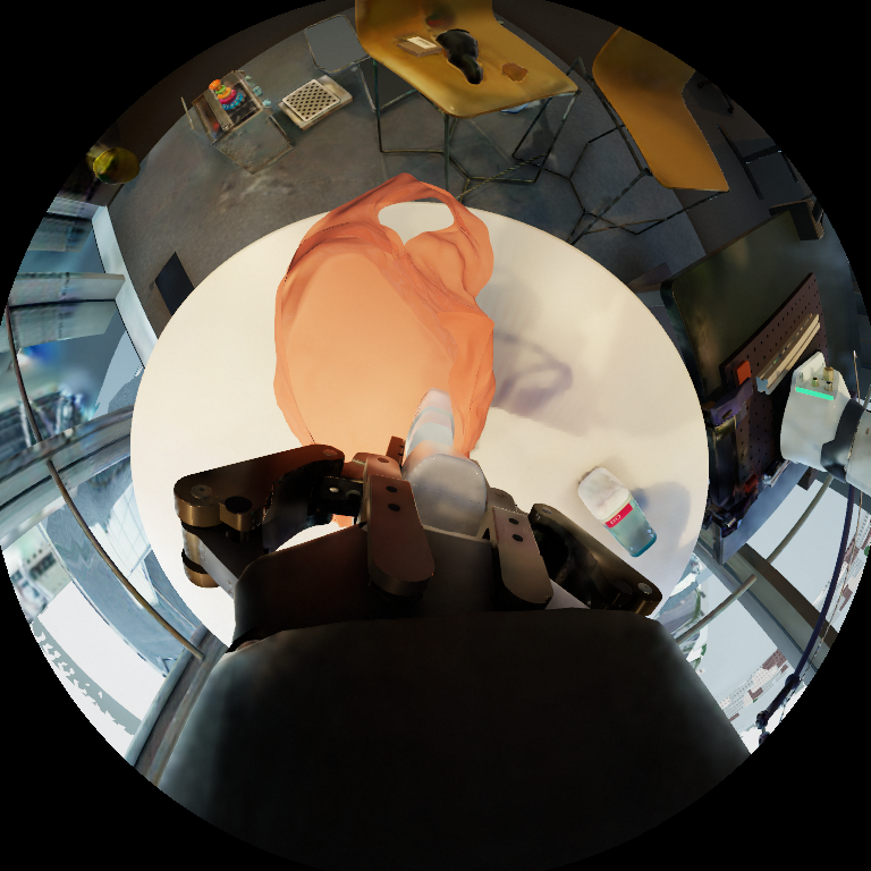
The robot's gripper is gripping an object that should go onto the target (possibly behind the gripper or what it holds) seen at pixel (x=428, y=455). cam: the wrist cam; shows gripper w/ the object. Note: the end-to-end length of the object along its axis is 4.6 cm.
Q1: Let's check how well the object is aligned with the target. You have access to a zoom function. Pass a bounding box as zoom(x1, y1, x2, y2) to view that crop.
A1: zoom(230, 340, 510, 620)
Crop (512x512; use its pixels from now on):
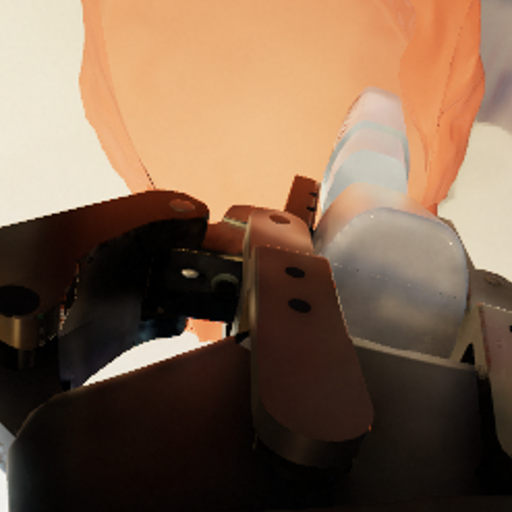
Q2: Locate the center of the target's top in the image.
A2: [362, 210]
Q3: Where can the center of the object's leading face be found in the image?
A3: [360, 272]
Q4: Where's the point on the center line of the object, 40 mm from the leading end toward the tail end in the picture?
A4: [375, 326]
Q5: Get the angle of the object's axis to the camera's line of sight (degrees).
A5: 15°
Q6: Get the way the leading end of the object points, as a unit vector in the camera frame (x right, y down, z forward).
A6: [-0.10, -0.08, 0.99]
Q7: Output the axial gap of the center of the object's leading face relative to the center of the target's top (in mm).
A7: 40.2 mm
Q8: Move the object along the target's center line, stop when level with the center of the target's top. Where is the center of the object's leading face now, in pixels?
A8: [364, 211]
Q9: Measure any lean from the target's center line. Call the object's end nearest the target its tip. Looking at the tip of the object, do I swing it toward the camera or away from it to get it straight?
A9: Toward
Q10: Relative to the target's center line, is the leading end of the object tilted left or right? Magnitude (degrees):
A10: Left, 5°
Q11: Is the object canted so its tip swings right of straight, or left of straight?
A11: Left
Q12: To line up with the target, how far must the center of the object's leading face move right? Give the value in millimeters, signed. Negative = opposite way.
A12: -0.7
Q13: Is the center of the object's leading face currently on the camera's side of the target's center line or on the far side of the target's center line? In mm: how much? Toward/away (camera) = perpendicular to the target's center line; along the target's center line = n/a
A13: Far side, 0.2 mm
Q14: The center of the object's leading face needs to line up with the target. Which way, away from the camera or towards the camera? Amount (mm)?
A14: Towards, 0.2 mm
